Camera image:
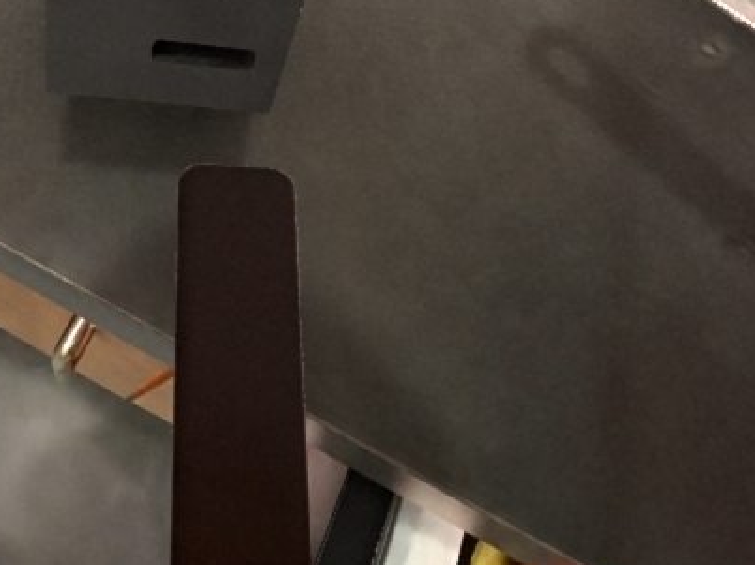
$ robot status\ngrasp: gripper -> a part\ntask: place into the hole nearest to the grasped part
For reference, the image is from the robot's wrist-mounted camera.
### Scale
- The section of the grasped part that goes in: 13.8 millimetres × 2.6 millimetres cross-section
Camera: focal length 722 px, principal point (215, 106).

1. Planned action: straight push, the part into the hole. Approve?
No. Tilt the part's tail end 3° right, pivoting on its leading end. Roll it 6° clockwise, as seen from its tail end. Move the part 3.1 mm left and 0.8 mm to the far side. Then slide it straight in.
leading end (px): (236, 169)
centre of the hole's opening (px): (203, 55)
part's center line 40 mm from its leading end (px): (241, 539)
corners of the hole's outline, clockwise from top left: (153, 39), (257, 50), (252, 71), (150, 60)
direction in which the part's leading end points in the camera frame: [0.01, -0.67, 0.74]
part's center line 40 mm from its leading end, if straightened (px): (270, 541)
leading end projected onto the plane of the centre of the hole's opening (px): (225, 49)
